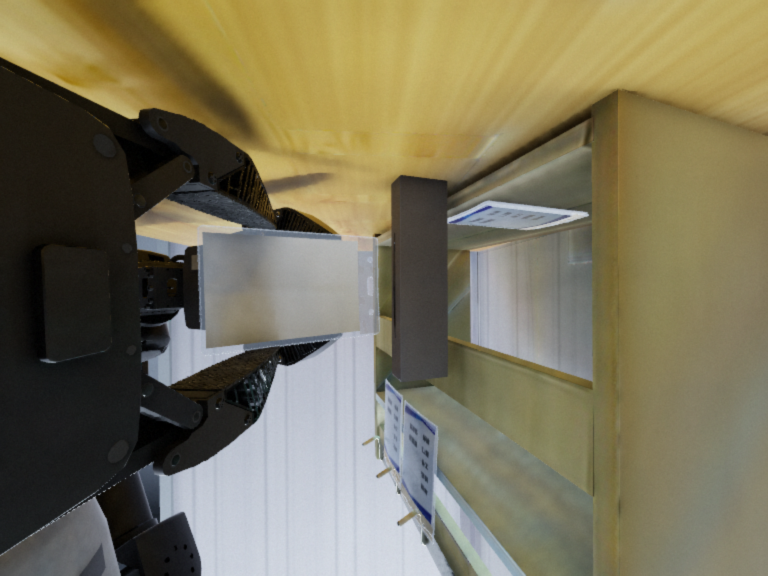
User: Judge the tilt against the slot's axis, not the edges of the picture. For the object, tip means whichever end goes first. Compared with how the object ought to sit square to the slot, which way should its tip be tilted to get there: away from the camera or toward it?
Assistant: Toward it

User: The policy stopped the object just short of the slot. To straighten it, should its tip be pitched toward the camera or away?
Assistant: Its tip should be pitched toward the camera.

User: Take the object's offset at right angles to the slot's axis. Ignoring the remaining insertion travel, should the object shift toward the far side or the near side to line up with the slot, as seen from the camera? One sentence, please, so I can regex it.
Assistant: It should shift toward the far side.

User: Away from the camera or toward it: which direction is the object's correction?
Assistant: Away from the camera.

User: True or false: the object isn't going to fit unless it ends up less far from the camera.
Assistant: False
